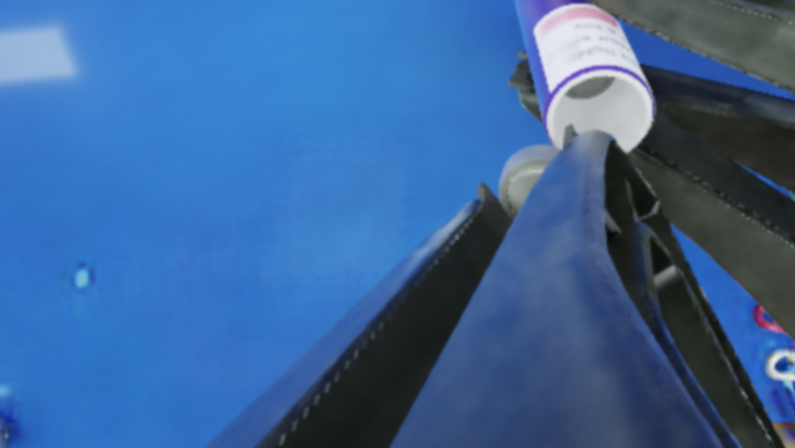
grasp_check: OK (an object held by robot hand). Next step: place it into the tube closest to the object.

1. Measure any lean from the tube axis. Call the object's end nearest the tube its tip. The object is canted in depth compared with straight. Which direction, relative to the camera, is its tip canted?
Away from the camera

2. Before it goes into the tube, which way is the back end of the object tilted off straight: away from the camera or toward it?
The back end is tilted 9° toward the camera.

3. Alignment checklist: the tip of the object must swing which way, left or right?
left

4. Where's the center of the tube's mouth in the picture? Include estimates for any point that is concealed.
[599, 117]

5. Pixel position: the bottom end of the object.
[543, 181]

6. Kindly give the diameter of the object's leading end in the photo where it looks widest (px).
86 px

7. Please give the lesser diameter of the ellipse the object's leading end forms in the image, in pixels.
74 px

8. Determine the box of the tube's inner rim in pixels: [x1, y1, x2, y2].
[553, 75, 646, 156]

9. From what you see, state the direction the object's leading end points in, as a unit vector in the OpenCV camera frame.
[0.11, -0.46, 0.88]

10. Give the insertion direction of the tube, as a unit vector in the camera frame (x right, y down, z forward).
[-0.11, -0.54, 0.84]

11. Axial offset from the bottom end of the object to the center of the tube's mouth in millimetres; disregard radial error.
11 mm

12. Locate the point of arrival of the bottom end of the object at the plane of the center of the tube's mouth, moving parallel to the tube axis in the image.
[531, 127]

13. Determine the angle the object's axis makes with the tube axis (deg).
14°
